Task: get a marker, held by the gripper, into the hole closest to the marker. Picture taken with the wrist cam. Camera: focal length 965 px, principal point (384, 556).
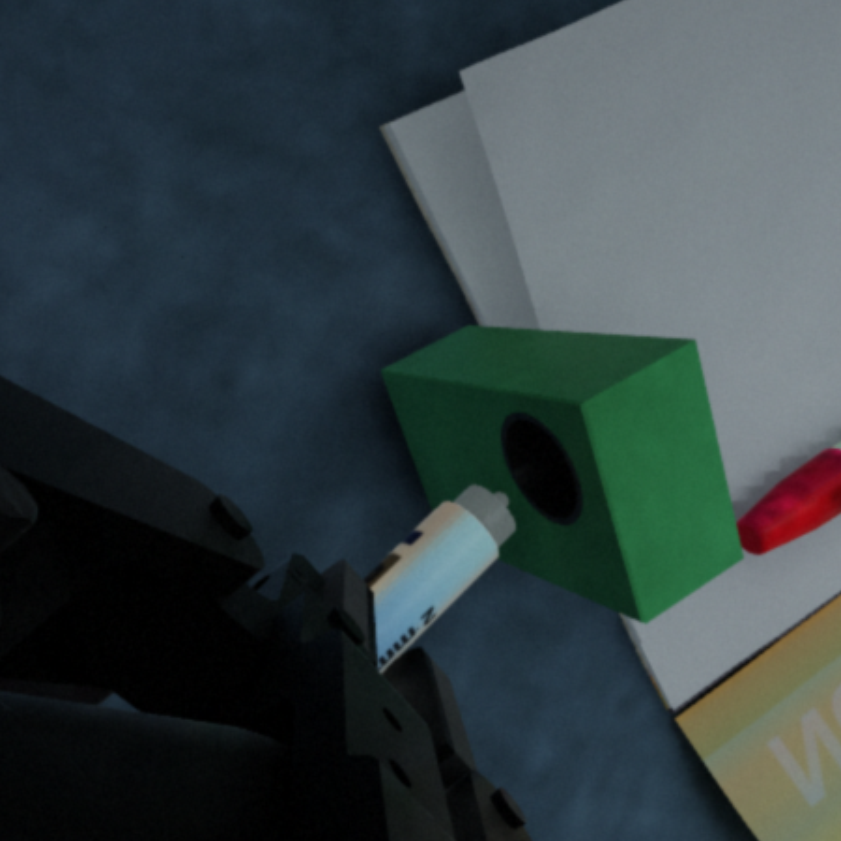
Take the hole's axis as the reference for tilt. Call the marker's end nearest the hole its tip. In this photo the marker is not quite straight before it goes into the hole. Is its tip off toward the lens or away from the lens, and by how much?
Toward the lens, 2°
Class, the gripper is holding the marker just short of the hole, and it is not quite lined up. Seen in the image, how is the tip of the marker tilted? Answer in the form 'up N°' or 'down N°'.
up 13°
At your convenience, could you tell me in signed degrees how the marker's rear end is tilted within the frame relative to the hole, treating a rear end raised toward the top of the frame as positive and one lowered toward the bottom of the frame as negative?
-13°
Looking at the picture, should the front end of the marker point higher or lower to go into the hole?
lower
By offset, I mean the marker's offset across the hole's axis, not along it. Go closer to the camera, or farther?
Closer.
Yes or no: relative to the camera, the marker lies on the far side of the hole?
Yes
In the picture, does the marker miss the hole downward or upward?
It misses downward in the picture.
